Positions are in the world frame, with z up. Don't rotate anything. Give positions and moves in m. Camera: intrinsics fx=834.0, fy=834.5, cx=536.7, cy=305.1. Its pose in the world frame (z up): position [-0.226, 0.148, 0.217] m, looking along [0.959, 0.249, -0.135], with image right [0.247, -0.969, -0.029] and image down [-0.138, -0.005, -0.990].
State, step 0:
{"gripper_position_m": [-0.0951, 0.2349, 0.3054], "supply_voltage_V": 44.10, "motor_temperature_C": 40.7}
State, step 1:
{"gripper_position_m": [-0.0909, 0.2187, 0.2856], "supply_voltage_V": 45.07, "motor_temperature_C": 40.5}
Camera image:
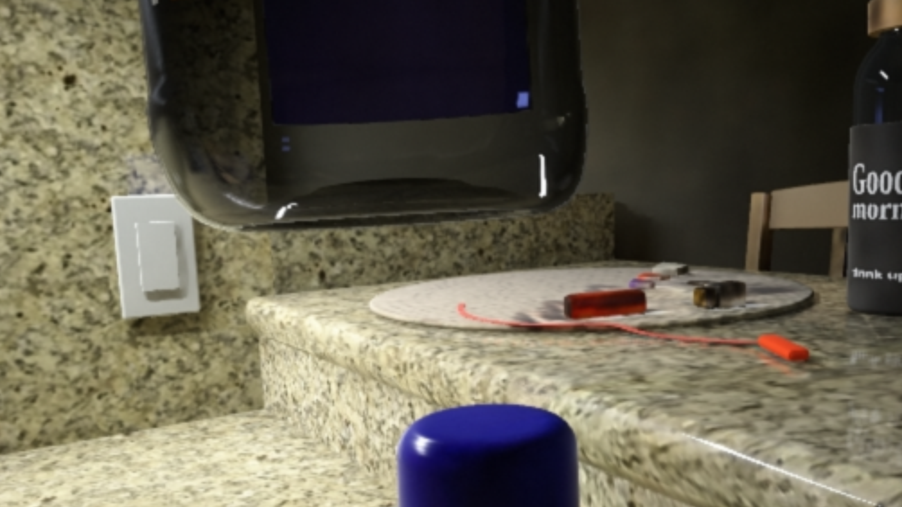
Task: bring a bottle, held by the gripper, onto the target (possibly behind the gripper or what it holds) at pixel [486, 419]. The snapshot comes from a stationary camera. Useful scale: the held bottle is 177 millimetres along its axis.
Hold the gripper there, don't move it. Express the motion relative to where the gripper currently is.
[0.0000, 0.0000, 0.0000]
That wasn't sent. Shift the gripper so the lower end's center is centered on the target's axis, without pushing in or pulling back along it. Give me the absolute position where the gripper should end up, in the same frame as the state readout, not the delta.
[-0.0807, 0.2082, 0.2856]
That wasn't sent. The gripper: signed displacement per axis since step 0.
[0.0042, -0.0162, -0.0198]
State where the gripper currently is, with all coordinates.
[-0.0909, 0.2187, 0.2856]
